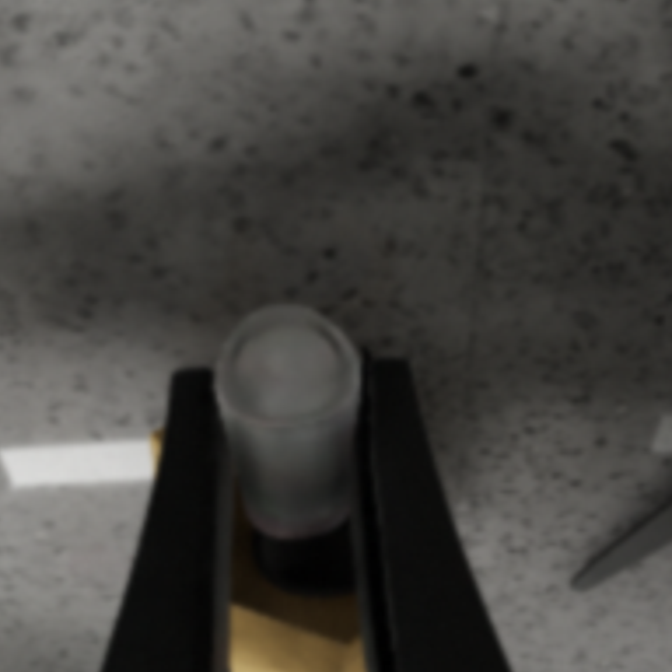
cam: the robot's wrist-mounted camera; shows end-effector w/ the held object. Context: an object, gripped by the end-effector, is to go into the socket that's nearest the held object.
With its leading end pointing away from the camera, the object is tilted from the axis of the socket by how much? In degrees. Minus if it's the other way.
15

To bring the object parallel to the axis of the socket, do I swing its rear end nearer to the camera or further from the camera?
further

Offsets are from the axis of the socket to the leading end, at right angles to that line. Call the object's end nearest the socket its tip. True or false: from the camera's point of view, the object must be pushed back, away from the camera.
False

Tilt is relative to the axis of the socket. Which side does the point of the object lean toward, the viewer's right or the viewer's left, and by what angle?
The viewer's right, 3°

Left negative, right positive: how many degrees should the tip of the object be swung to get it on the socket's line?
-3°

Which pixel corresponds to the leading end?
(297, 489)

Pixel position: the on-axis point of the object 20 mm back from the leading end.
(291, 422)

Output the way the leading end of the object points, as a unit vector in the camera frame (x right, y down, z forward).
[0.02, 0.36, 0.93]

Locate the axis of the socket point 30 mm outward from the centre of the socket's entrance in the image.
(341, 392)

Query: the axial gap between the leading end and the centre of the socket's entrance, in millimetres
8

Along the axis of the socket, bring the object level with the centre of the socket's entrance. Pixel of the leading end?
(295, 523)

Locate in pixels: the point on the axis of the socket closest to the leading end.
(328, 504)
